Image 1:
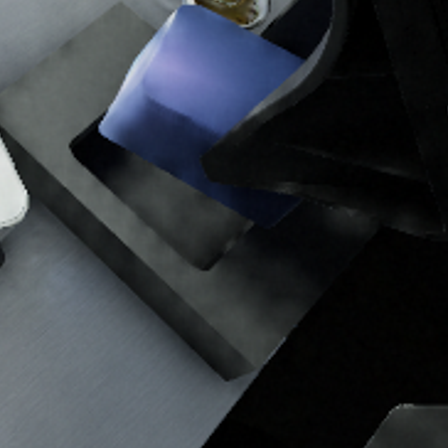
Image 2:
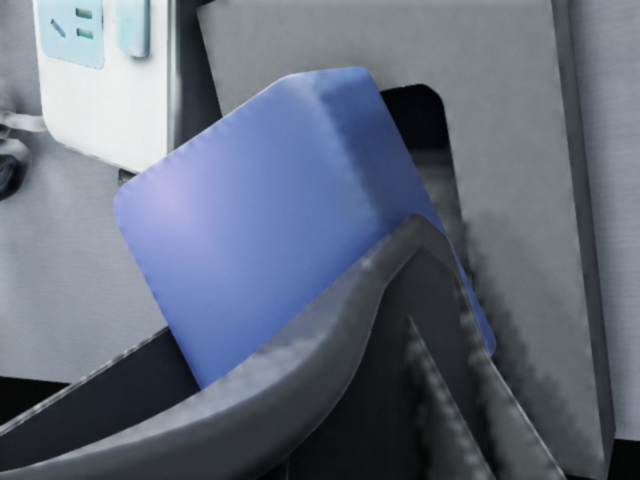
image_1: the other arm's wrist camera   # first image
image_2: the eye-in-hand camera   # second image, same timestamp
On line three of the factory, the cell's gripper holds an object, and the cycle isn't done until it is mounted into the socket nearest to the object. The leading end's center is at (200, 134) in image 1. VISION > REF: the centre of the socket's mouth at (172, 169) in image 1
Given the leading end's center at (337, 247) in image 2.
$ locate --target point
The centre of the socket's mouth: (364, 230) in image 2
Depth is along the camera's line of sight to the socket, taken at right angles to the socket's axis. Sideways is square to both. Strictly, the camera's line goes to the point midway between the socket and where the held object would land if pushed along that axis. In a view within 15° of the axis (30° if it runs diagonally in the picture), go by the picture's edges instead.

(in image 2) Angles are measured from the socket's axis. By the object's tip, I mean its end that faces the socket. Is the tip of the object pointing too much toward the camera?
No
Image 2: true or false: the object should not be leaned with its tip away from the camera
true
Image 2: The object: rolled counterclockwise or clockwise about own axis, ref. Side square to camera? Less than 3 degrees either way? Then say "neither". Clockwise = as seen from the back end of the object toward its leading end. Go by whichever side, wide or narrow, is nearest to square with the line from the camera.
clockwise
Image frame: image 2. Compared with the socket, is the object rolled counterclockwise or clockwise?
counterclockwise
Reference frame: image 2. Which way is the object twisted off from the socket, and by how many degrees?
Counterclockwise, 16°
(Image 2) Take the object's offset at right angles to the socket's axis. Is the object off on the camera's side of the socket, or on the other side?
the camera's side
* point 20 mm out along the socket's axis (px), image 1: (193, 148)
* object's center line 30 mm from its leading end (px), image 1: (240, 93)
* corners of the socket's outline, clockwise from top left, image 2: (256, 119), (439, 77), (484, 353), (309, 342)
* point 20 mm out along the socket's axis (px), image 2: (329, 251)
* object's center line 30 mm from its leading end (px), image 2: (277, 288)
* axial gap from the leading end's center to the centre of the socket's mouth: 23.3 mm
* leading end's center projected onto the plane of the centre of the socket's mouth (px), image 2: (378, 221)
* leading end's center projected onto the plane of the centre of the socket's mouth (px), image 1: (175, 159)
